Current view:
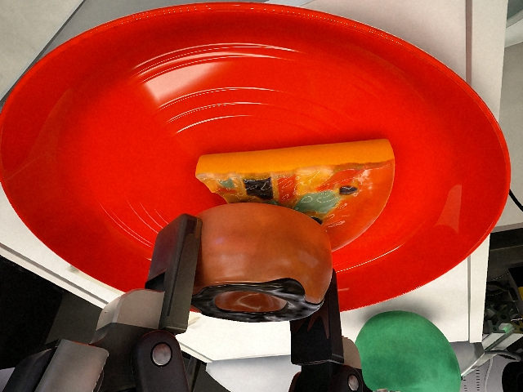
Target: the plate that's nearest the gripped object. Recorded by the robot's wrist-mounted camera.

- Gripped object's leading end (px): [252, 241]
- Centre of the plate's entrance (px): [252, 235]
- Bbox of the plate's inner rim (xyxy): [7, 14, 500, 316]
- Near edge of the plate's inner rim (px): [267, 8]
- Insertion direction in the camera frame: [0.05, -0.78, 0.63]
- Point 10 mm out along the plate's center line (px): [250, 256]
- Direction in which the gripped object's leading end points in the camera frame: [0.04, -0.84, 0.55]
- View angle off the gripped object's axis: 64 deg
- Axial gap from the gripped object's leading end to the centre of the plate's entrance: 4.0 mm
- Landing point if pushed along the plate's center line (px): [253, 232]
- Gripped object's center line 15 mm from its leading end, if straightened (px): [250, 275]
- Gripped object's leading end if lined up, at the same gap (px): [251, 243]
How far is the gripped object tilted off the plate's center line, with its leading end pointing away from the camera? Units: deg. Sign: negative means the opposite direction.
-6
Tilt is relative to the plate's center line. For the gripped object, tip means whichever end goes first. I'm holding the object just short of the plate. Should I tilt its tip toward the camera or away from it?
Away from the camera.
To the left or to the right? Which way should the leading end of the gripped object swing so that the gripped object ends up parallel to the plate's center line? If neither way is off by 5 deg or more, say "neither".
neither
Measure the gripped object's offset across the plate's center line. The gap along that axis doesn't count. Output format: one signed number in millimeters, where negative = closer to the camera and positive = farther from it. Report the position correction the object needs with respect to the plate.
1.9
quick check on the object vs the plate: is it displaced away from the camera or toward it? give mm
toward the camera, 1.9 mm
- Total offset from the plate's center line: 2.0 mm
